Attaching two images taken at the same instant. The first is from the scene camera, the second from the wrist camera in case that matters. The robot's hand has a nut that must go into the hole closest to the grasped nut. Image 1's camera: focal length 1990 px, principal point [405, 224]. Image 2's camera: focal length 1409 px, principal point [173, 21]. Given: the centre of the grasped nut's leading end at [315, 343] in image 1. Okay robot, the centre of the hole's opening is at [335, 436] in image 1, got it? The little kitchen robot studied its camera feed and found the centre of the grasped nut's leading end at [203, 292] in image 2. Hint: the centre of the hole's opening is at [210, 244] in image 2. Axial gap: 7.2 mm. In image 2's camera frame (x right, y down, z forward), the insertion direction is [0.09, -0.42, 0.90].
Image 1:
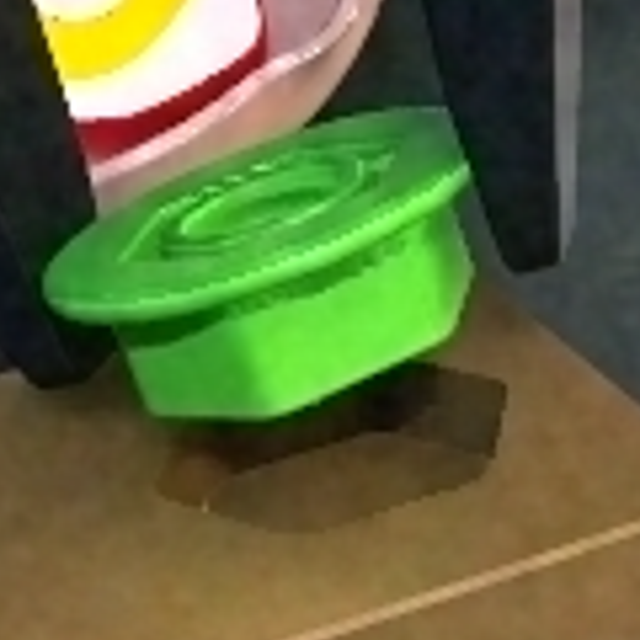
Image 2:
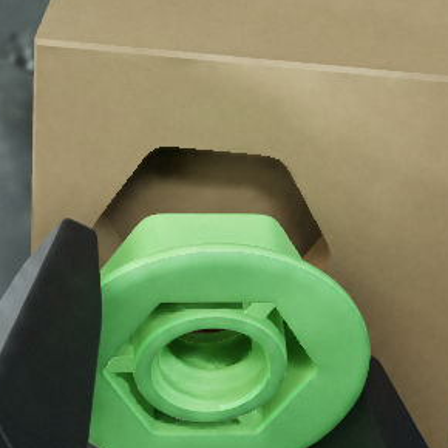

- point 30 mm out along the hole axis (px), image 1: [269, 62]
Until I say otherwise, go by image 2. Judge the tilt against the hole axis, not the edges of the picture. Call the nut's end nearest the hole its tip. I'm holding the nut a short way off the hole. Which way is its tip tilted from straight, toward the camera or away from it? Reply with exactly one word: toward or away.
toward
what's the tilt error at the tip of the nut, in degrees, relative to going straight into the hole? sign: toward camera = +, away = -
+7.9°
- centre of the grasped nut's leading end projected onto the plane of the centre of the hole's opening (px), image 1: [329, 426]
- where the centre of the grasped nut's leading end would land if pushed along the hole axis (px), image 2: [207, 256]
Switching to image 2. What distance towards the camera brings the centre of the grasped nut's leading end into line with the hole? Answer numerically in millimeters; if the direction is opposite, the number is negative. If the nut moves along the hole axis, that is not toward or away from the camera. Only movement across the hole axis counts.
1.7
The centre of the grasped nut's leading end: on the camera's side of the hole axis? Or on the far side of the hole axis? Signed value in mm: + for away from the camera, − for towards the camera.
1.7
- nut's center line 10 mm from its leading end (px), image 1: [270, 223]
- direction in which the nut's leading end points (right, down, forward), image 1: [0.32, 0.91, 0.28]
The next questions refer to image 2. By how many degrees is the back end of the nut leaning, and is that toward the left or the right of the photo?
8.5°, toward the right.
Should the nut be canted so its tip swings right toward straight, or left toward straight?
Right
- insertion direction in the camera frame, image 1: [0.14, 0.92, 0.37]
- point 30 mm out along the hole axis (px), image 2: [190, 414]
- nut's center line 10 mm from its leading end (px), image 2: [209, 357]
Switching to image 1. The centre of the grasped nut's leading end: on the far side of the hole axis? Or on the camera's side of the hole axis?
far side
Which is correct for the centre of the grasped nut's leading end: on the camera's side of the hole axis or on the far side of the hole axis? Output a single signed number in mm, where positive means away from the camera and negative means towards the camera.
1.7
